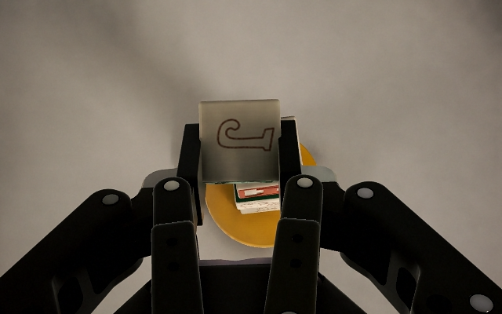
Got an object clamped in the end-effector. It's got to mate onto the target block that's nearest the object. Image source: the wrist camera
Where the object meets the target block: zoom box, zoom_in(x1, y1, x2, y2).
zoom_in(130, 40, 360, 270)
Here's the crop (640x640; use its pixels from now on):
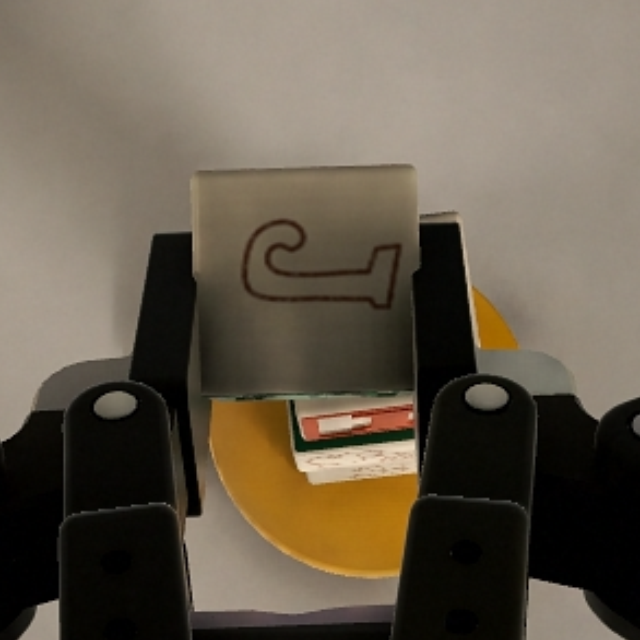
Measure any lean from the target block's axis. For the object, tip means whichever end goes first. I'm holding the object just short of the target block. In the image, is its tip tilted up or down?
Up
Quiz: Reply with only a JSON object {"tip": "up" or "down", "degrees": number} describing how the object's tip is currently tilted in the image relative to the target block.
{"tip": "up", "degrees": 7}
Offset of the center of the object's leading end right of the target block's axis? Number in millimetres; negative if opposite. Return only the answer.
-10.3
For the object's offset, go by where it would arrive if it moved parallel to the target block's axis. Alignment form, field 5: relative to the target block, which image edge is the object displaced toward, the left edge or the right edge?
Left edge
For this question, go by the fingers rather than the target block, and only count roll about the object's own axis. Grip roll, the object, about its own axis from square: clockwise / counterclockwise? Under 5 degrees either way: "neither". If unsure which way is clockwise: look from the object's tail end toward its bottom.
neither
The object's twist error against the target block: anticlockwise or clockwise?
The twist error is clockwise.
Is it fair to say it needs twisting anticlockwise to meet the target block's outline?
Yes
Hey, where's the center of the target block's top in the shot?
[379, 312]
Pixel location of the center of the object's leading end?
[312, 299]
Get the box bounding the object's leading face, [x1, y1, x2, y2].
[211, 198, 415, 402]
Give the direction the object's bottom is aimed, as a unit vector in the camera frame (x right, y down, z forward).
[0.01, 0.07, 1.00]
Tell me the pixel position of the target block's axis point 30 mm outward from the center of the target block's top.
[384, 267]
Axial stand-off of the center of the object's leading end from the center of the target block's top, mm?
Hard to tell from nearly end-on: roughly 0 to 16 mm. A look from the side would help.
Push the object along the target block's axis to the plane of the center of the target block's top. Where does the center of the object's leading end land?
[314, 310]
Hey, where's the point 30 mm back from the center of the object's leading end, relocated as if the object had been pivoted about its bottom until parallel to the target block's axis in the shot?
[307, 251]
